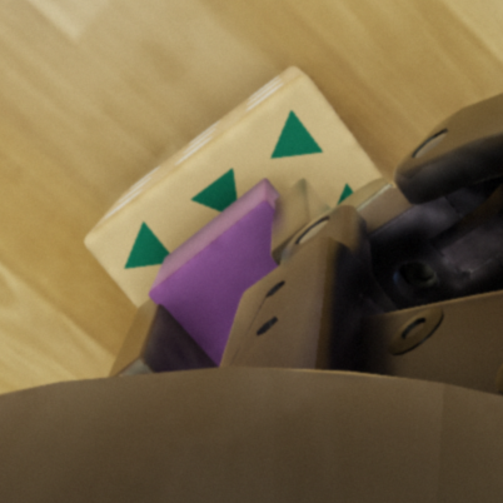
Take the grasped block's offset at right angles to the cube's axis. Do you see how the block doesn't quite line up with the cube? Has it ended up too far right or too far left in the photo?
It's ended up too far left.

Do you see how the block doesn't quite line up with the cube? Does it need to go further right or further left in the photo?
It needs to go further right.

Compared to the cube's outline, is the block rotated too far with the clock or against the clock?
against

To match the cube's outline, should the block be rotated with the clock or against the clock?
with
